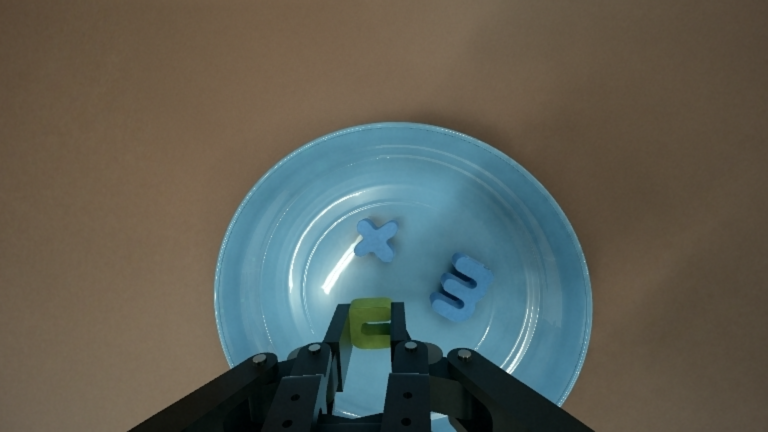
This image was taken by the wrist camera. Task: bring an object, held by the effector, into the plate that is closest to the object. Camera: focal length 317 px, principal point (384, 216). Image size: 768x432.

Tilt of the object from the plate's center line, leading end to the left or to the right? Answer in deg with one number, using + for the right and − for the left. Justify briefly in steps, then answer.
Leading end at (372, 317)
10 mm back along its center line: (371, 326)
If it were straight, that would be at (369, 326)
The difference has a component of 1.2 px to the right
At about 2.04 px/mm, that's 1.2 / 2.04 = 0.6 mm
Its back end leans asin(0.6 / 10) = 3° that way, so its leading end points to the left
Answer: -3
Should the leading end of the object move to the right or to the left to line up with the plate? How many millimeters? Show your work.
Leading end at (372, 317), plate at (391, 317)
Gap along the axis ≈ 2.5 mm
Pushed straight in, it lands at (373, 315)
Its miss has a component of 18.4 px to the left
Scale that way ≈ 1.9 px/mm
Offset = 18.4 / 1.9 = 9.7 mm
Answer: 9.7 mm right
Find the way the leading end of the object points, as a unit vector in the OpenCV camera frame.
[0.04, -0.16, 0.99]
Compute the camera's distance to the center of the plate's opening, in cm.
17.6 cm
